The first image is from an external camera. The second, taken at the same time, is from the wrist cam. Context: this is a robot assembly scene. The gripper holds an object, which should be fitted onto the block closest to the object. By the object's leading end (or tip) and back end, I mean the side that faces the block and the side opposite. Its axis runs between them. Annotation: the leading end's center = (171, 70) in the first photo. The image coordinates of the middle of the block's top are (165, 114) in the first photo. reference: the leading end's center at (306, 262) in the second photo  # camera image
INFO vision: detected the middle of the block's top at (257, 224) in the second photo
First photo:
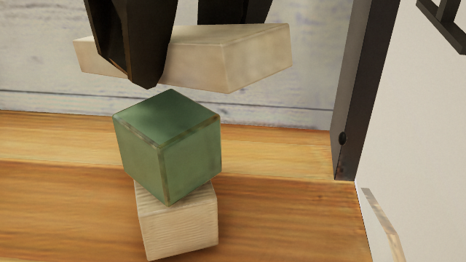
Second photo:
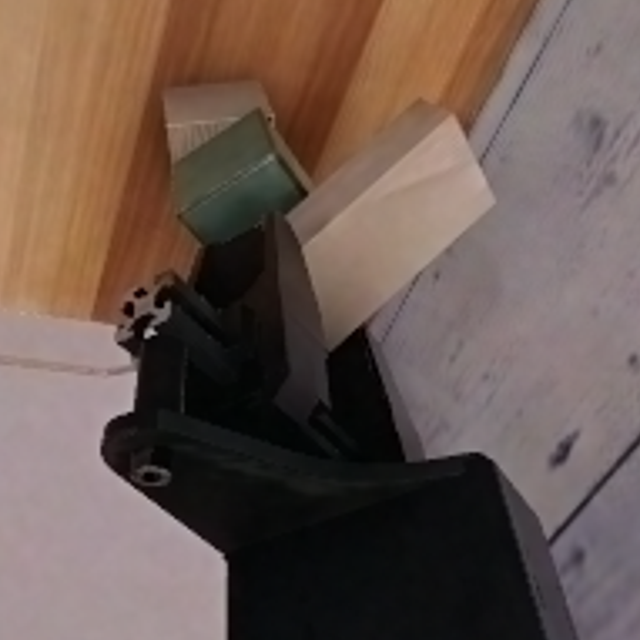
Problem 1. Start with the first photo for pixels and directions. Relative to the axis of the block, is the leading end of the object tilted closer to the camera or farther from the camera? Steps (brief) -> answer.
If it were straight, the object would be seen about 63° from end-on
It's seen about 78° from end-on
Its back end leans 78 - 63 = 15° farther from the camera, so its leading end points closer to the camera
=> Closer

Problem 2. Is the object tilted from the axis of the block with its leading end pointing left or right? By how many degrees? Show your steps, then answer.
Leading end at (171, 70)
10 mm back along its center line: (166, 43)
If it were straight, that would be at (169, 44)
The difference has a component of 2.6 px left
At about 2.8 px/mm, that's 2.6 / 2.8 = 0.9 mm
Its back end leans asin(0.9 / 10) = 5° that way, so its leading end points right
=> 5° right

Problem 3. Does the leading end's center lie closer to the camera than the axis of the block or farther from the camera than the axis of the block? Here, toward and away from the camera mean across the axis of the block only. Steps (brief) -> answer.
The first photo: leading end at (171, 70), block at (165, 114)
The second photo: leading end at (306, 262), block at (257, 224)
Let g be the gap along the axis, d the offset away from the first photo's camera, and s the offset to the right in the first photo
s ≈ 3.9 mm
In the first photo it looks 16.1 mm out along the axis: 0.84 g + 0.54 d - 0.01 s = 16.1
In the second photo it looks 8.9 mm across the axis (right is positive): 0.96 d - 0.27 s = 8.9
Solving: g = 12.5 mm, d = 10.4 mm
=> Farther

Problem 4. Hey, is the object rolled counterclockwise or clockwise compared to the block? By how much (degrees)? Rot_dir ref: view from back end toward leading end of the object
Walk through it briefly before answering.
Across its leading end, its midline runs from (138, 81) to (200, 60)
Matched to the block, that would run from (138, 81) to (201, 60)
So it's rolled about 1° counterclockwise
=> 1° counterclockwise

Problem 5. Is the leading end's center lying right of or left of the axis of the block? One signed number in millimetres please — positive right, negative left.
3.9

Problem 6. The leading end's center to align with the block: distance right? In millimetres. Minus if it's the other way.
-3.9

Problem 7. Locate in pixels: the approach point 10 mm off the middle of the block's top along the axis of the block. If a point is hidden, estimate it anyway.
(163, 90)

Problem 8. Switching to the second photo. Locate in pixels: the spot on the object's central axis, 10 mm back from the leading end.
(325, 281)

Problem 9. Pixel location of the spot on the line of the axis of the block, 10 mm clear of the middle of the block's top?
(263, 245)

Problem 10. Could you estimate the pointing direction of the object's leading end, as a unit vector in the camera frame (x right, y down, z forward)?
[-0.45, -0.46, 0.76]

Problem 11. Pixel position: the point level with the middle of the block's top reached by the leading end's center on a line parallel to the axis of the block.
(296, 235)

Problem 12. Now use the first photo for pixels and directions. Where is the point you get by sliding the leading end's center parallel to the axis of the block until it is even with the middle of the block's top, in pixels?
(174, 98)

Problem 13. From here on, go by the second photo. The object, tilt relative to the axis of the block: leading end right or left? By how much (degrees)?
16° left

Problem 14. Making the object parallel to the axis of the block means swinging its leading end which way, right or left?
Right
